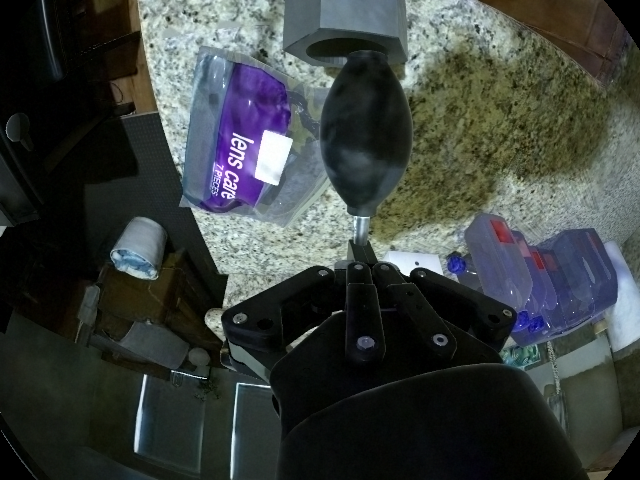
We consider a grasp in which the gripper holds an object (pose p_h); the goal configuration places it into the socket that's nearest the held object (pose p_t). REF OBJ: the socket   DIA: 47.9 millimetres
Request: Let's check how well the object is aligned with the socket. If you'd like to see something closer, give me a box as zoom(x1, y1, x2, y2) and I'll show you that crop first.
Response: zoom(170, 0, 520, 350)
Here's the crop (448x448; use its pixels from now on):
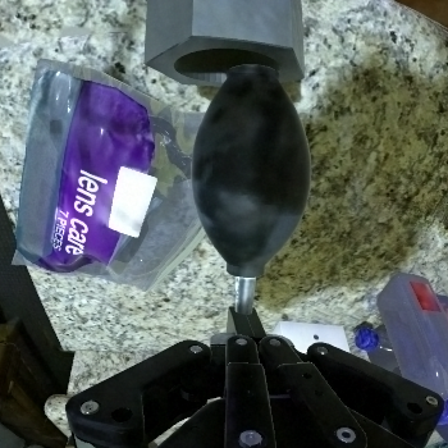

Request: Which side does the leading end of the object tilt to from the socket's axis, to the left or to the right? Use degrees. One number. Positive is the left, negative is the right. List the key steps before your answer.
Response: Leading end at (252, 72)
50 mm back along its center line: (251, 176)
If it were straight, that would be at (250, 176)
The difference has a component of 1.4 px to the right
At about 2.22 px/mm, that's 1.4 / 2.22 = 0.6 mm
Its rear end leans asin(0.6 / 50) = 1° that way, so its leading end points to the left
So: 1

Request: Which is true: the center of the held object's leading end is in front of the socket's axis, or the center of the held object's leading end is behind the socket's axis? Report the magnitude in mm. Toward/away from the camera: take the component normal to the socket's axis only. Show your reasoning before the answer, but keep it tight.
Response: Leading end at (252, 72), socket at (227, 68)
Gap along the axis ≈ 1.2 mm
Pushed straight in, it lands at (252, 70)
Its miss has a component of 1.1 px away from the viewer
Scale that way ≈ 0.71 px/mm
Offset = 1.1 / 0.71 = 1.5 mm
So: 1.5 mm behind
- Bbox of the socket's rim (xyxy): [174, 48, 281, 83]
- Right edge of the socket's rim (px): (281, 71)
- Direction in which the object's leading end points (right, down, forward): [0.01, -0.93, -0.36]
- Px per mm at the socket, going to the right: 2.2
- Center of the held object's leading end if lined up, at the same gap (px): (227, 70)
